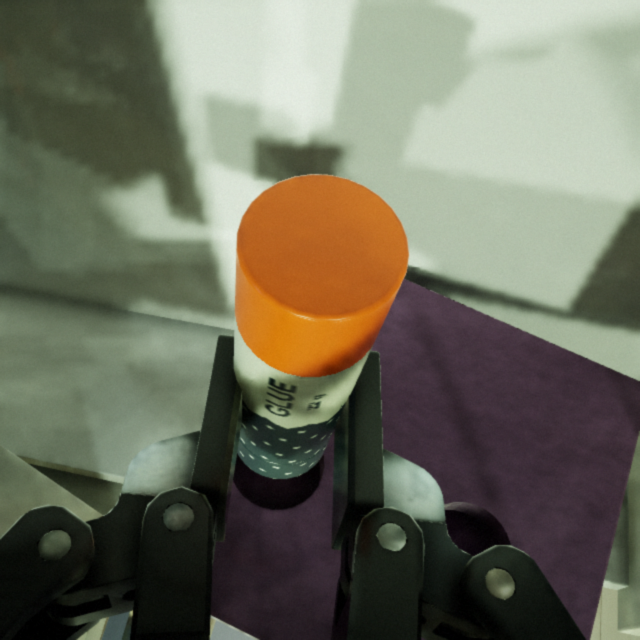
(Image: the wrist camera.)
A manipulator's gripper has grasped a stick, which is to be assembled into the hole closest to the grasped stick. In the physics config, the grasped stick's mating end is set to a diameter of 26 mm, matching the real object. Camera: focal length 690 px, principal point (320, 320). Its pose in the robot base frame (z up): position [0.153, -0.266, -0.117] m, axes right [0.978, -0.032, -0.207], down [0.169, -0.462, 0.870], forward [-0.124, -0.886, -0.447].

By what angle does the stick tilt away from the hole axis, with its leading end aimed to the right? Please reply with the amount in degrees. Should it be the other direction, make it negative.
-1

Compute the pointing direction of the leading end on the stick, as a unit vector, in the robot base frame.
[-0.14, -0.99, 0.01]

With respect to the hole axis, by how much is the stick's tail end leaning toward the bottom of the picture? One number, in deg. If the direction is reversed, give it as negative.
-1

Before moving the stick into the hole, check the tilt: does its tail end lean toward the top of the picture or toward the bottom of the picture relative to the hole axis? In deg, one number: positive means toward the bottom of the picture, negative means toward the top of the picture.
-1

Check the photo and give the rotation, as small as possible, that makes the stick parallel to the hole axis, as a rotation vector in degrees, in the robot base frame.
[1, 0, 0]

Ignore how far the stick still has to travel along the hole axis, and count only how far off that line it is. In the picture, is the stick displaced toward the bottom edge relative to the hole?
No

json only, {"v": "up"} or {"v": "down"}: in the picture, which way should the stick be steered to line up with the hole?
{"v": "down"}

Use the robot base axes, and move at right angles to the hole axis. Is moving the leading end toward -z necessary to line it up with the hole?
no

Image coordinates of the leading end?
(280, 432)

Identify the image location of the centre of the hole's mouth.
(277, 462)

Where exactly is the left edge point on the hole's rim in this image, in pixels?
(229, 460)

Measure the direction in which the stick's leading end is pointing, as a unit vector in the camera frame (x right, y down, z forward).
[-0.11, 0.45, 0.89]

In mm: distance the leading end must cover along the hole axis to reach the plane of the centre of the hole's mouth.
Hard to tell from nearly end-on: probably 11 to 32 mm. A side view would help.

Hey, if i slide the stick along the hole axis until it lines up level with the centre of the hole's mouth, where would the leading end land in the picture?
(277, 449)

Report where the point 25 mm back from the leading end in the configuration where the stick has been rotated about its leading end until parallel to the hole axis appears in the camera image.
(285, 401)

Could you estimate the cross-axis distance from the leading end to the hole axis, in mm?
3.8 mm
